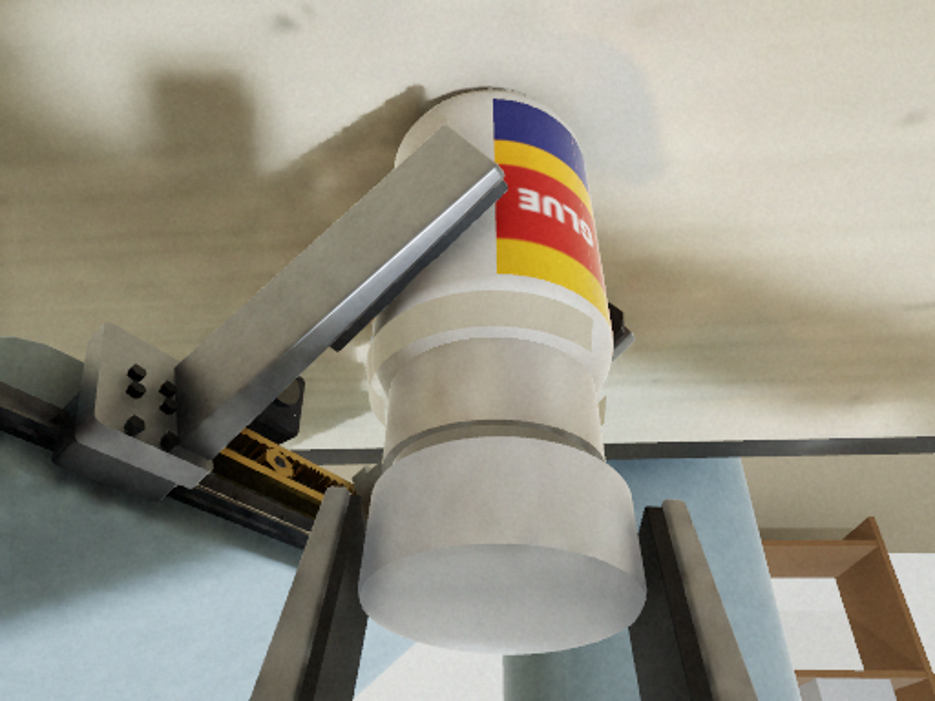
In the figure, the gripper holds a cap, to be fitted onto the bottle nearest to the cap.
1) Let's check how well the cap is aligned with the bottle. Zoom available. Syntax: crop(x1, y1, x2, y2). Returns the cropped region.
crop(220, 211, 710, 701)
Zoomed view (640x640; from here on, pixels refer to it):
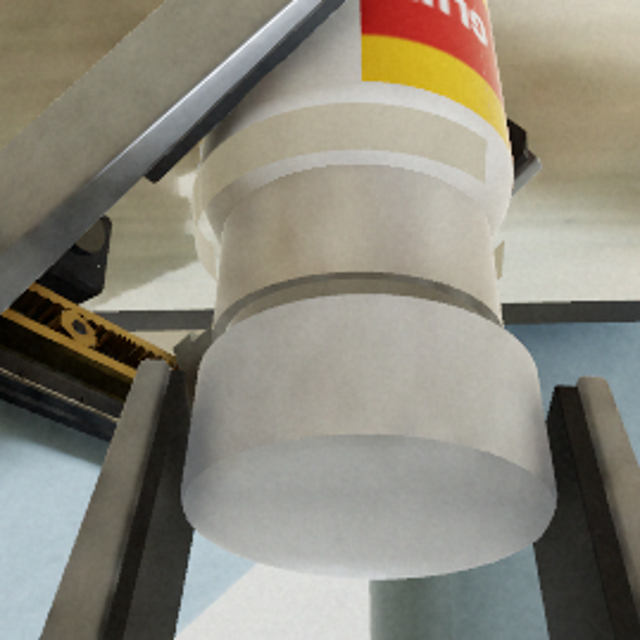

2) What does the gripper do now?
Tilt the cap's rear end 6.0° away from the viewer, pivoting on its leading end. Move the cap 1.4 mm to the left and 0.9 mm toward the viewer. Then slide it straight on.

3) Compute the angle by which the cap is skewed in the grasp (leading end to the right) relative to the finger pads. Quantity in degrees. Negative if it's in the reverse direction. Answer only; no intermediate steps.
-0.9
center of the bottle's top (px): (356, 347)
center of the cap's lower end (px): (366, 391)
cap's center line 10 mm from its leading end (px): (366, 453)
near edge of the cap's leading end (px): (366, 293)
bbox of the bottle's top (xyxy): [211, 272, 505, 403]

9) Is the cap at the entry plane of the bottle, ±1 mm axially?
no
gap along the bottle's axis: 7.0 mm
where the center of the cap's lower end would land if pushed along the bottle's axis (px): (365, 350)
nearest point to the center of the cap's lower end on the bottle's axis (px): (357, 389)
